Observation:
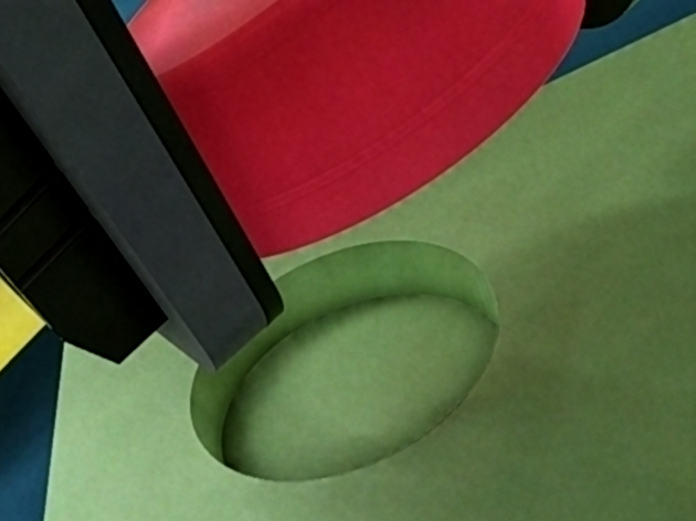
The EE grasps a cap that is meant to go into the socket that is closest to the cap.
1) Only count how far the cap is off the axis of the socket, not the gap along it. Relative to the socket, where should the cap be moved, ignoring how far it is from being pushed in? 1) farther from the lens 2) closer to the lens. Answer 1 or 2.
1

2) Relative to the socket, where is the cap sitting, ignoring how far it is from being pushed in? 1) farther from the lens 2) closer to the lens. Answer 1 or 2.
2

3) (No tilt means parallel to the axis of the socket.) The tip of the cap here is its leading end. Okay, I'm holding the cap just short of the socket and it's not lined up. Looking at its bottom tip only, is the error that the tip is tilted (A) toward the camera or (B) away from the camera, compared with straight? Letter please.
A

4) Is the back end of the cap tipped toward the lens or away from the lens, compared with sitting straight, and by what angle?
Away from the lens, 8°

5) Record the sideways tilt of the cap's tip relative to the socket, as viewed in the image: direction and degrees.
Right, 3°

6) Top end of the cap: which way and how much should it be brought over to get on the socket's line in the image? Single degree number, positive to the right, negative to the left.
3°

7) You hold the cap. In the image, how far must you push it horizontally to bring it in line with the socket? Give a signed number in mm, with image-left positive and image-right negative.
+10.1 mm
